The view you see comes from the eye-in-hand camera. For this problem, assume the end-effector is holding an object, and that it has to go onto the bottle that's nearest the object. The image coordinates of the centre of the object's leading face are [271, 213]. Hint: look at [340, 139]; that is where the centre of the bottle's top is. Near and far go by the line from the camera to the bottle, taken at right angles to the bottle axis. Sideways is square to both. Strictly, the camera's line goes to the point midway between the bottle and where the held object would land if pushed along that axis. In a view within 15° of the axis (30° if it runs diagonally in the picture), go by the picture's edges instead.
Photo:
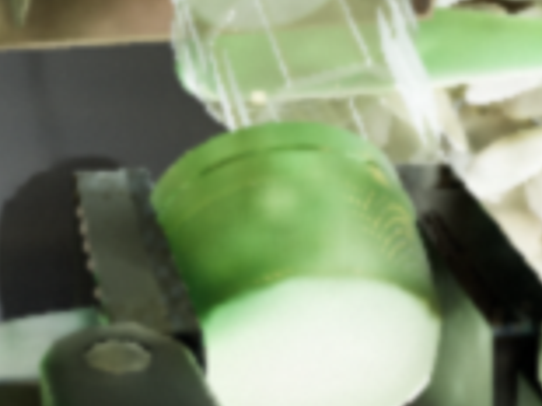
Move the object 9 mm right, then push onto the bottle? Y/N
No. Tilt the object's back end 4 degrees right, pivoting on its leading end. Then make that move, and slide it straight on.
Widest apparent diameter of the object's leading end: 261 px
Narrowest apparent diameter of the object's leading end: 174 px
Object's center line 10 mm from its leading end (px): [291, 294]
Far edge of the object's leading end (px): [303, 291]
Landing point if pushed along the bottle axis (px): [255, 165]
